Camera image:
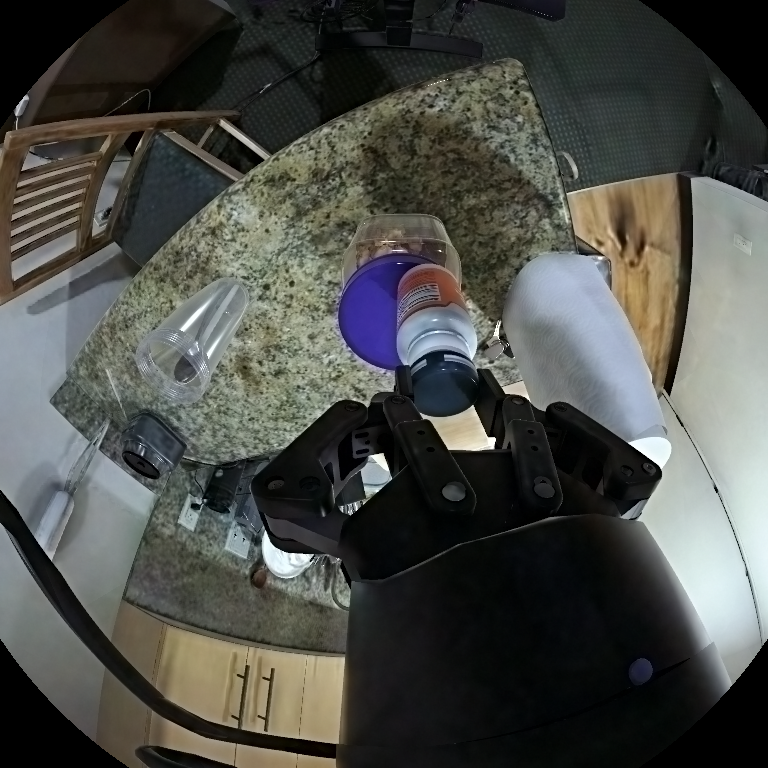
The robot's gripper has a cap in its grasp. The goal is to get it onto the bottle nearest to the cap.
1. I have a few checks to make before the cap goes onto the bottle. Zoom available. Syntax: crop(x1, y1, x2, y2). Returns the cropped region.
crop(380, 330, 510, 460)
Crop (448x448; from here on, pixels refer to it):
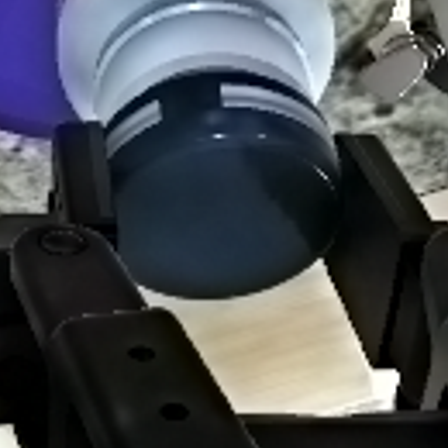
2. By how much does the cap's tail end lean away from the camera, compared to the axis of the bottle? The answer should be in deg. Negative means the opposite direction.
5
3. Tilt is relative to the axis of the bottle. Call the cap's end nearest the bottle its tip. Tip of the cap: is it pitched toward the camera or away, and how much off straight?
Toward, 5°
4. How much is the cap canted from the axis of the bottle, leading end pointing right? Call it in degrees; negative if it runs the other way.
-1
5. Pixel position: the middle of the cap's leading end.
(212, 161)
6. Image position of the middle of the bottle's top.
(210, 143)
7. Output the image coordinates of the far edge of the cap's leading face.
(222, 238)
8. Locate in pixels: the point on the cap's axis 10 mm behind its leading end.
(219, 208)
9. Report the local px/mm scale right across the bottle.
6.1
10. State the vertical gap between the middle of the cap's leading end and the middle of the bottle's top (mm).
4 mm
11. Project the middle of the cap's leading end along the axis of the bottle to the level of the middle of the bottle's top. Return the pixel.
(210, 143)
